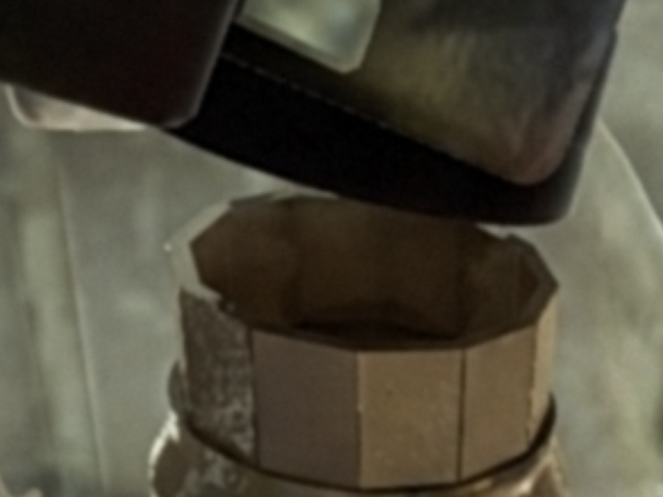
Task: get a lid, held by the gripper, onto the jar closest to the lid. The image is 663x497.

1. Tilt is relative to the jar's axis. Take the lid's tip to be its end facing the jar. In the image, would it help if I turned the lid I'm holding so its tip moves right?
Yes
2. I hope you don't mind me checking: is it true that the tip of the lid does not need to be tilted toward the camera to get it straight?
Yes
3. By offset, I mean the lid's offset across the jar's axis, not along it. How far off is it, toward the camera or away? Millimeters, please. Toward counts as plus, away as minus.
+2 mm
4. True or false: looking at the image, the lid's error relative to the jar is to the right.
False
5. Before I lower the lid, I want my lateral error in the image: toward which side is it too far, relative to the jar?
The left.
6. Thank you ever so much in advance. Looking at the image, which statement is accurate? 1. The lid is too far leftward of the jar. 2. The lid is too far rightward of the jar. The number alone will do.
1
